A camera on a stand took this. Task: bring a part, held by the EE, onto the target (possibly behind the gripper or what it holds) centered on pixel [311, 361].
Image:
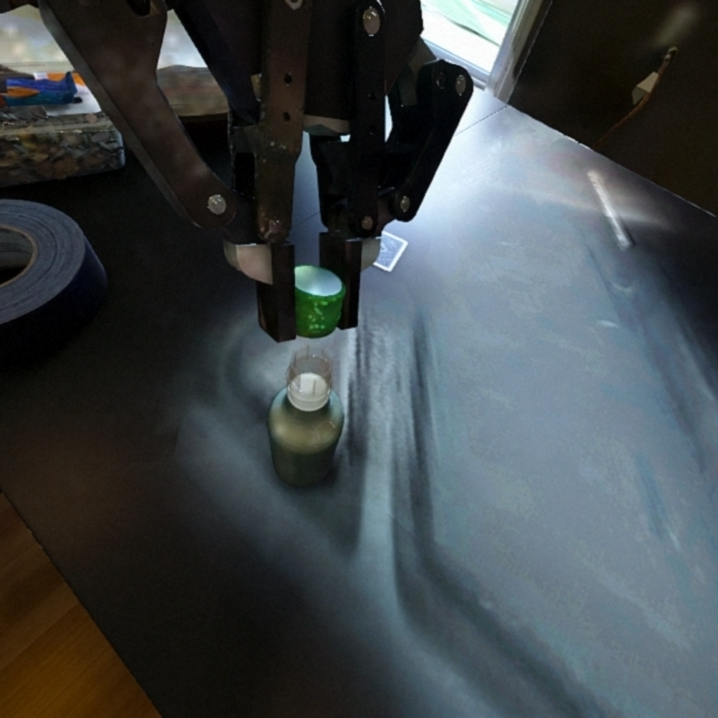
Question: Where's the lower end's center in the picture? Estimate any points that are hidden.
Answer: (307, 319)

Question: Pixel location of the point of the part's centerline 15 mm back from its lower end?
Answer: (313, 290)

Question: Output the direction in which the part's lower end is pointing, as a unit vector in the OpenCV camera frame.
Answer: [-0.26, 0.71, 0.66]

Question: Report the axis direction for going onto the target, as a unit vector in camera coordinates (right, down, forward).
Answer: [-0.16, 0.52, 0.84]

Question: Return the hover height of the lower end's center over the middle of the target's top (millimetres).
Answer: 22 mm

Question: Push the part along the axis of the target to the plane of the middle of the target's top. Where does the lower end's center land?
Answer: (305, 347)

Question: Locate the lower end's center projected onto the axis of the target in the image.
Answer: (314, 335)

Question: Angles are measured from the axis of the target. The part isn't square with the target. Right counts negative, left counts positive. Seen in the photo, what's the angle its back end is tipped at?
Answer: -6°

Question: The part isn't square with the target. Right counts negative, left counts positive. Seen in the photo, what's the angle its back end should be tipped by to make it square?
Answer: 6°

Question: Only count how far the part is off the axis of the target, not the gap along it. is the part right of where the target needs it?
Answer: no

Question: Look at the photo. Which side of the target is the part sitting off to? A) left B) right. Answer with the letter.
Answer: A

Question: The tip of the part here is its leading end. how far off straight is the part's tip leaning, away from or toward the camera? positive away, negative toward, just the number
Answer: -15°

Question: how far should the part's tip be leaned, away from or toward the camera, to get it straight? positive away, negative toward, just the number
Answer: +15°

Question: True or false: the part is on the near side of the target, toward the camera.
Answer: False

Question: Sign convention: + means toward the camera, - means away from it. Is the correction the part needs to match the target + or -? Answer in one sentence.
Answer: The correction is +.
